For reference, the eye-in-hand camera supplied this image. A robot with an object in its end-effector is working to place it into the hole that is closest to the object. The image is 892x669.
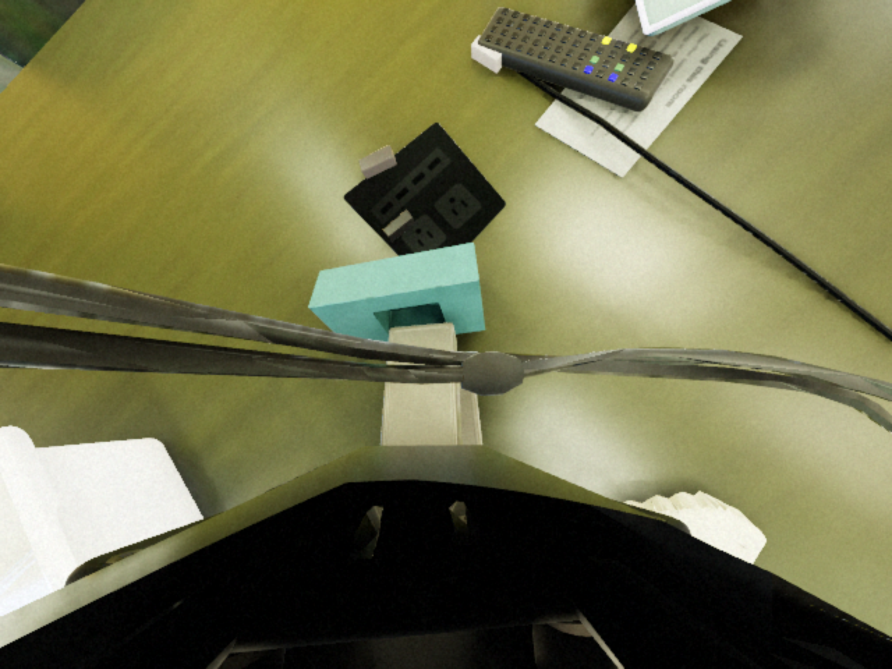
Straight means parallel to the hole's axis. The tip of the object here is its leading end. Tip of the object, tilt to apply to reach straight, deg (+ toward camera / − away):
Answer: -6°

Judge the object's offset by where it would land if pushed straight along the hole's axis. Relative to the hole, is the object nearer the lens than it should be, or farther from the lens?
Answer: Farther

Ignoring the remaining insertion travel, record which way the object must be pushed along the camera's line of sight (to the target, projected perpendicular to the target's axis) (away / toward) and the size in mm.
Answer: Toward, 6.8 mm

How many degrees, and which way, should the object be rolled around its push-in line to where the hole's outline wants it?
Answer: 4° counterclockwise.

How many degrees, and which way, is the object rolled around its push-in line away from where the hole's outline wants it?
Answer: 4° clockwise.

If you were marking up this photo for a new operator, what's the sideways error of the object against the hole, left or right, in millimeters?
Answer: Right, 10.0 mm

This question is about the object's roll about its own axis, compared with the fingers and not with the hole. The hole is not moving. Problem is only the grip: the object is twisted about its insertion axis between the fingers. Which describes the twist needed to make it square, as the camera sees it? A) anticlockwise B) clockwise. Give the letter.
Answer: B

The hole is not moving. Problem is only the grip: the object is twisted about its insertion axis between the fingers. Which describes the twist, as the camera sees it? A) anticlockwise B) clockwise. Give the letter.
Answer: A

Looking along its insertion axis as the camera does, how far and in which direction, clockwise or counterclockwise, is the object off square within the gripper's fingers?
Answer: It's 12° counterclockwise off square in the fingers.
